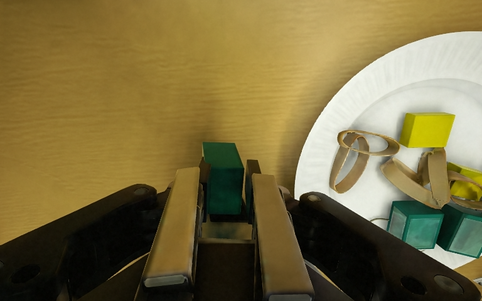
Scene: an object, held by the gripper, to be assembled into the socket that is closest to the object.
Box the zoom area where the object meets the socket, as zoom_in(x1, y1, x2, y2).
zoom_in(190, 150, 290, 250)
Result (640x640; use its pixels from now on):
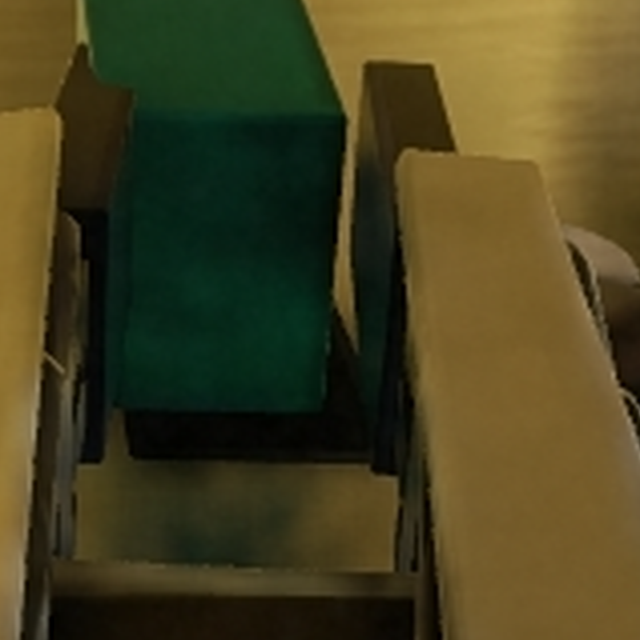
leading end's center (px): [192, 309]
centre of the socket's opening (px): [237, 357]
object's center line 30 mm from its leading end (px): [191, 66]
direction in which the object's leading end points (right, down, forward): [-0.04, 0.87, 0.49]
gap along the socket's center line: 5 mm
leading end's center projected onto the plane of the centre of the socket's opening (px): [191, 354]
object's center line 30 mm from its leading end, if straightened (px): [196, 43]

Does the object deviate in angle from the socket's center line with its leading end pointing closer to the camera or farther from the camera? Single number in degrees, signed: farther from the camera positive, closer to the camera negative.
10

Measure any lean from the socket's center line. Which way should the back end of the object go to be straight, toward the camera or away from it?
Away from the camera, by 10°.

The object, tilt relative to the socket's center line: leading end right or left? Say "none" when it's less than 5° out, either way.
none

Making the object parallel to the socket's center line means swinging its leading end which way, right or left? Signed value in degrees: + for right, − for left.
-1
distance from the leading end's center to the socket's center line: 5 mm
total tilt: 10°
